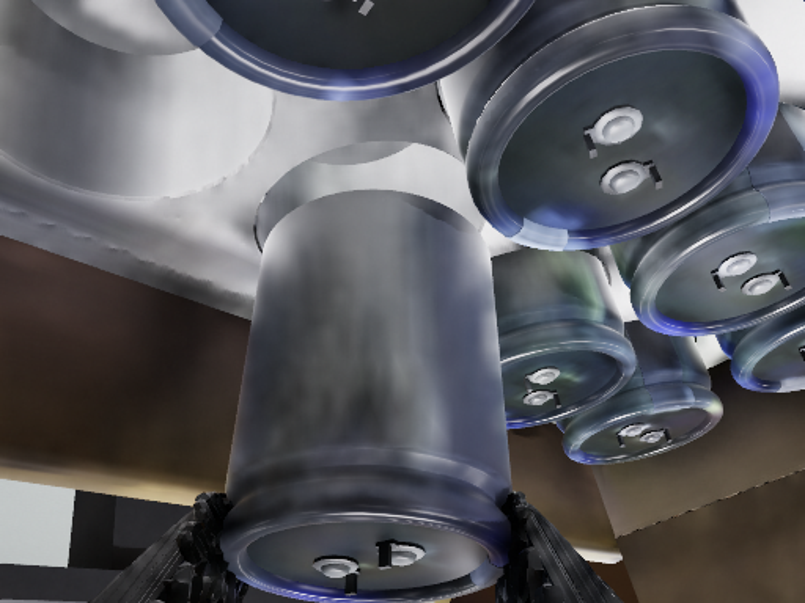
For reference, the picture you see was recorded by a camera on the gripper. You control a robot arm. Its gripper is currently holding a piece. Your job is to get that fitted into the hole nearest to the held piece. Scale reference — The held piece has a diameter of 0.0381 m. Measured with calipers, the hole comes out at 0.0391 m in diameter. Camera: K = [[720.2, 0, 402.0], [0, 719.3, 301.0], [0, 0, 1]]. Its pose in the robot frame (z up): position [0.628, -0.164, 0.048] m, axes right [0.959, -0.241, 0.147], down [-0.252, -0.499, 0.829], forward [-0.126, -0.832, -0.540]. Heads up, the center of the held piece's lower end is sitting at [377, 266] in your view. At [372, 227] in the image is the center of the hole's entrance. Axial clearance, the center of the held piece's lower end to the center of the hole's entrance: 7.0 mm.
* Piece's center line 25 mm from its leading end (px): [373, 395]
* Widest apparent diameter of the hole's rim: 229 px
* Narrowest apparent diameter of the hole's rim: 146 px
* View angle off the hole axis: 51 degrees
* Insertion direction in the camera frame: [-0.15, -0.83, 0.54]
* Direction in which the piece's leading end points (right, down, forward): [0.00, -0.80, 0.60]
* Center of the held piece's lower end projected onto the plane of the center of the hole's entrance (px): [372, 234]
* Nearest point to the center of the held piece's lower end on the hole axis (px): [378, 259]
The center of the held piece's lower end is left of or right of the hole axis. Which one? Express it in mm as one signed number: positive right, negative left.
-0.3
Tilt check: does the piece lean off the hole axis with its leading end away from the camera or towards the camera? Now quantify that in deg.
5 degrees away
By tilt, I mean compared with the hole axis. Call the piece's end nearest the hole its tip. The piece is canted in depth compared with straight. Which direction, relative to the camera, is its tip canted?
Away from the camera
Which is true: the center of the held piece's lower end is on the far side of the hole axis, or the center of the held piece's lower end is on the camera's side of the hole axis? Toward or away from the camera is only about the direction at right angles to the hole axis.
Far side
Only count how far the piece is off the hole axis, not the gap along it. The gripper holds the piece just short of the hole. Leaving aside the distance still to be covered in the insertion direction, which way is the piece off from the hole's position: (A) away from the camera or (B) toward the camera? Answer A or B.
A
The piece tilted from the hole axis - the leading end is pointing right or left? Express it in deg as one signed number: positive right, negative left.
8
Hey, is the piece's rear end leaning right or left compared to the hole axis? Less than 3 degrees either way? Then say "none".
Left
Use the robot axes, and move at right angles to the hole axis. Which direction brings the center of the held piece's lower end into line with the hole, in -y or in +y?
+y
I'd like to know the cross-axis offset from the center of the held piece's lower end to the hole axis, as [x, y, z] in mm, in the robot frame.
[0.6, 1.8, 0.0]
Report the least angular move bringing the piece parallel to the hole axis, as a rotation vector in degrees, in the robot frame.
[6, 7, 0]
